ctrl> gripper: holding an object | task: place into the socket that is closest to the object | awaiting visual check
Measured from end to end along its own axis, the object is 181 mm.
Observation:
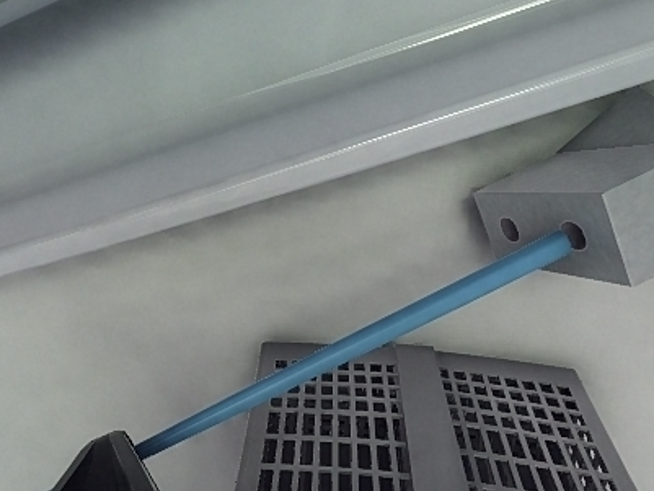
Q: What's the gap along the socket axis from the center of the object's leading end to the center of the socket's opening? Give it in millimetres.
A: 2.2 mm
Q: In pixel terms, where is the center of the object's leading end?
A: (563, 241)
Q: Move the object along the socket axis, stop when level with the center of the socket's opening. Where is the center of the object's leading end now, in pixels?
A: (570, 238)
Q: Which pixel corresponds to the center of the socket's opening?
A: (573, 235)
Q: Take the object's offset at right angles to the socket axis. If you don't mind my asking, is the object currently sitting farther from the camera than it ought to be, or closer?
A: farther
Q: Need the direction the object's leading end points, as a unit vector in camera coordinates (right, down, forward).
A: [0.90, -0.44, 0.03]
